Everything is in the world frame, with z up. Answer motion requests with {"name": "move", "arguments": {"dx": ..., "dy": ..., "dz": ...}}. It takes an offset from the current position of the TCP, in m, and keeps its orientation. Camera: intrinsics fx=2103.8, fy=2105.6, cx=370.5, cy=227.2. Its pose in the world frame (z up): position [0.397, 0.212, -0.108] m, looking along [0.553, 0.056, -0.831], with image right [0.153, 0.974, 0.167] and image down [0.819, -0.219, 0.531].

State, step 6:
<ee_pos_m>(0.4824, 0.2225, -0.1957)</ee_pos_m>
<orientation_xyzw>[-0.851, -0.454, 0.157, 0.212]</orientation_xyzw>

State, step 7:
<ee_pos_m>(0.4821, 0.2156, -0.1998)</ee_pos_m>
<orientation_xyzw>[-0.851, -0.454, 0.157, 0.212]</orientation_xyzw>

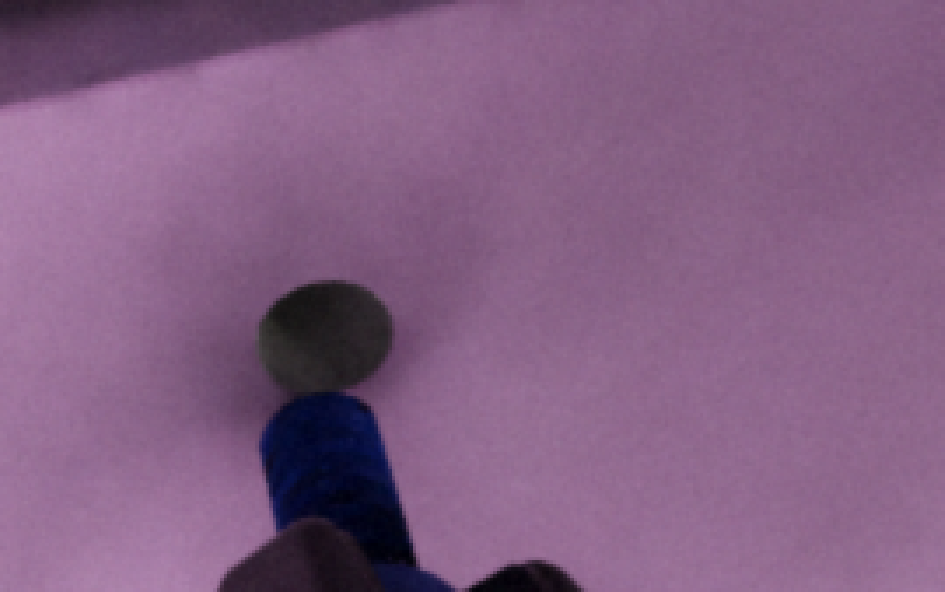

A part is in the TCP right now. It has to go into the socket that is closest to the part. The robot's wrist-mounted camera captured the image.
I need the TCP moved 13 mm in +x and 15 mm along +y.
{"name": "move", "arguments": {"dx": 0.0130, "dy": 0.0150, "dz": 0.0000}}
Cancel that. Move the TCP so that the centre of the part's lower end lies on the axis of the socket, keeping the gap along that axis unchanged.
{"name": "move", "arguments": {"dx": -0.0052, "dy": 0.0019, "dz": 0.0000}}
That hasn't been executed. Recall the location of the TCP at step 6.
(0.4824, 0.2225, -0.1957)
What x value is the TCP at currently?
0.4821 m
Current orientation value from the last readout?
[-0.851, -0.454, 0.157, 0.212]
